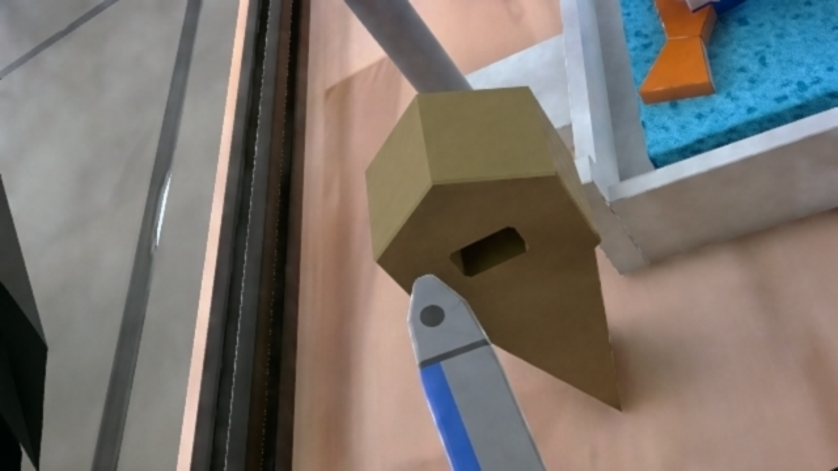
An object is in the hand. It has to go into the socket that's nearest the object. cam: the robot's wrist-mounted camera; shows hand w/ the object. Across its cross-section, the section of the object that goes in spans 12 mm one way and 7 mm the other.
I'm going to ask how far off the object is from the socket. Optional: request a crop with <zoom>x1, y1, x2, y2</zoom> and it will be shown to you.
<zoom>200, 101, 570, 471</zoom>
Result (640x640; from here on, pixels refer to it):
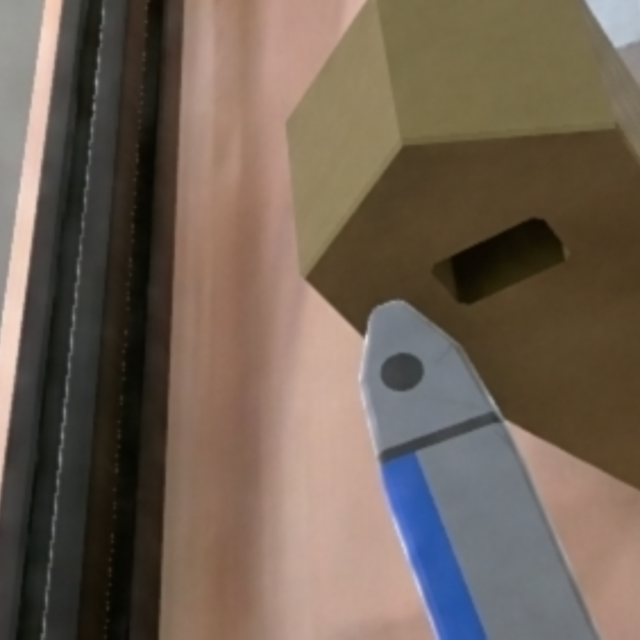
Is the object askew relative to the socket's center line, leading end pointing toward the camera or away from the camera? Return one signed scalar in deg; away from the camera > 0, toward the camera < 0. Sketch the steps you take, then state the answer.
If it were straight, the object would be seen about 50° from end-on
It's seen about 58° from end-on
Its back end leans 58 - 50 = 8° away from the camera, so its leading end points toward the camera
=> -8
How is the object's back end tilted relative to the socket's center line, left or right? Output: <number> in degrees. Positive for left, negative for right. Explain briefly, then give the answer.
Leading end at [389, 318]
30 mm back along its center line: [501, 599]
If it were straight, that would be at [429, 594]
The difference has a component of 68.4 px right
At about 12.03 px/mm, that's 68.4 / 12.03 = 5.7 mm
Its back end leans asin(5.7 / 30) = 11° that way, so its leading end points left
=> -11
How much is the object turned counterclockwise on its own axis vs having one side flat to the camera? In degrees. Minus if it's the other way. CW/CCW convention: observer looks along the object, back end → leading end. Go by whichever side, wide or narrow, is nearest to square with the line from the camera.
-4
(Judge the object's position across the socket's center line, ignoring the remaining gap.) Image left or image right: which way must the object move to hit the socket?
Image right
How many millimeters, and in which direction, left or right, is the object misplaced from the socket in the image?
11.7 mm, left
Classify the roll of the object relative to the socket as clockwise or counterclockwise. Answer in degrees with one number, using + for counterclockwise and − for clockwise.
-21
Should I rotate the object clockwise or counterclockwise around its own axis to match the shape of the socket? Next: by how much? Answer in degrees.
21° counterclockwise
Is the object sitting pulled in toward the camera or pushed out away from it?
Pulled in toward the camera, 3.7 mm.
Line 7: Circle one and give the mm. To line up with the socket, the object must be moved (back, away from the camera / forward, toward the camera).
Back, away from the camera, 3.7 mm
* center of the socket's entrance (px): [500, 262]
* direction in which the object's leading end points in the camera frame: [-0.31, -0.76, 0.57]
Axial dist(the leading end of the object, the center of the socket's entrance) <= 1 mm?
no
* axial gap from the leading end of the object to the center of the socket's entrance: 7.9 mm
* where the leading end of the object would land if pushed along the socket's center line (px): [380, 258]
